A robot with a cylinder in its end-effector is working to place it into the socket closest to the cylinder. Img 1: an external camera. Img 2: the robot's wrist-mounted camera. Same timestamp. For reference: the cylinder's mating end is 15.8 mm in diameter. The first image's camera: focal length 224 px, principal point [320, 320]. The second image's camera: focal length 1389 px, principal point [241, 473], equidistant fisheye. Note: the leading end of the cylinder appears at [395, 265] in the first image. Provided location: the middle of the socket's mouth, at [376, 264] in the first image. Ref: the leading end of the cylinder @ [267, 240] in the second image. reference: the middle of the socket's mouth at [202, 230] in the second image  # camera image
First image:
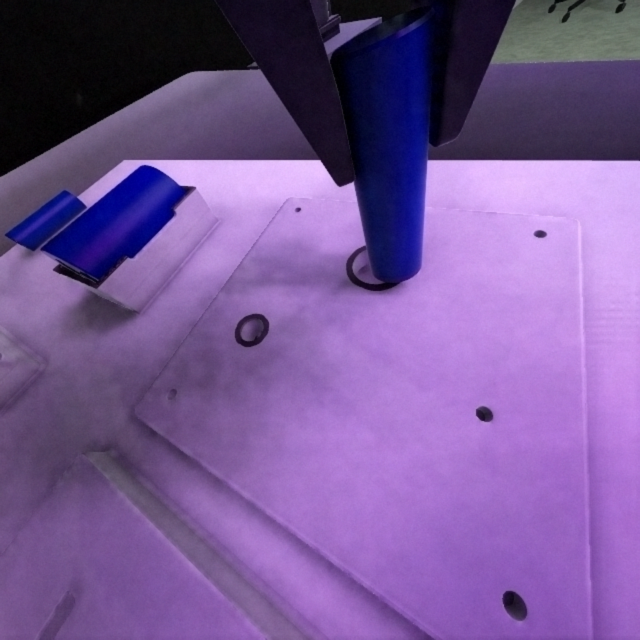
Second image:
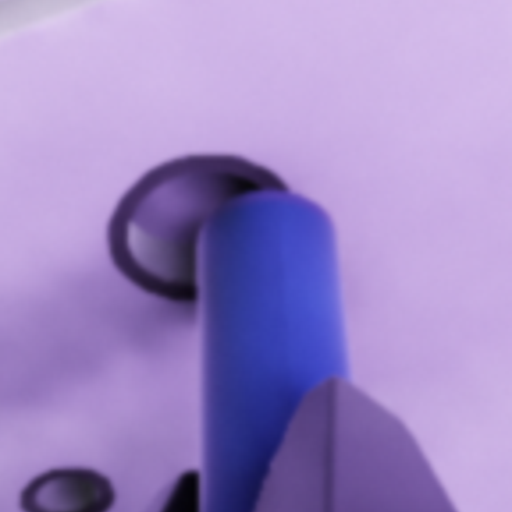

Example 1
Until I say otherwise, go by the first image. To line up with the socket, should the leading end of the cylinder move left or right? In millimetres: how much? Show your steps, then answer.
Leading end at [395, 265], socket at [376, 264]
Gap along the axis ≈ 3.3 mm
Pushed straight in, it lands at [394, 272]
Its miss has a component of 18.3 px right
Scale that way ≈ 3.02 px/mm
Offset = 18.3 / 3.02 = 6.1 mm
Final answer: left, 6.1 mm
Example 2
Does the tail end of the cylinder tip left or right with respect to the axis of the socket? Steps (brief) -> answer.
Leading end at [395, 265]
30 mm back along its center line: [388, 166]
If it were straight, that would be at [405, 168]
The difference has a component of 17.2 px left
At about 4.92 px/mm, that's 17.2 / 4.92 = 3.5 mm
Its tail end leans asin(3.5 / 30) = 7° that way, so its leading end points right
Final answer: left
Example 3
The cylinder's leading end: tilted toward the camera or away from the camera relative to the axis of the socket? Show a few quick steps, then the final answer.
Leading end at [395, 265]
30 mm back along its center line: [388, 166]
If it were straight, that would be at [405, 168]
The difference has a component of 4.8 px away from the camera
At about 2.63 px/mm, that's 4.8 / 2.63 = 1.8 mm
Its tail end leans asin(1.8 / 30) = 3° that way, so its leading end points toward the camera
Final answer: toward
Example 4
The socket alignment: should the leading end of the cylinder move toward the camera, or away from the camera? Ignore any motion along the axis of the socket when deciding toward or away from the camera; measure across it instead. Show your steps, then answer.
The first image: leading end at [395, 265], socket at [376, 264]
The second image: leading end at [267, 240], socket at [202, 230]
Let g be the gap along the axis, d the offset away from the first image's camera, and s the offset to the right in the first image
s ≈ 6.1 mm
In the first image it looks -0.6 mm out along the axis: 0.67 g + 0.74 d - 0.04 s = -0.6
In the second image it looks 2.7 mm out along the axis: 0.65 g - 0.7 d - 0.3 s = 2.7
Solving: g = 3.3 mm, d = -3.4 mm
Final answer: away
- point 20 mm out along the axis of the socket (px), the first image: [376, 214]
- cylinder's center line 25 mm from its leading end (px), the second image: [278, 404]
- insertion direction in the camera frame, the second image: [-0.16, -0.76, 0.63]
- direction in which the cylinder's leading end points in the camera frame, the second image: [-0.03, -0.78, 0.63]
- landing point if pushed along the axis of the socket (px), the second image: [262, 222]
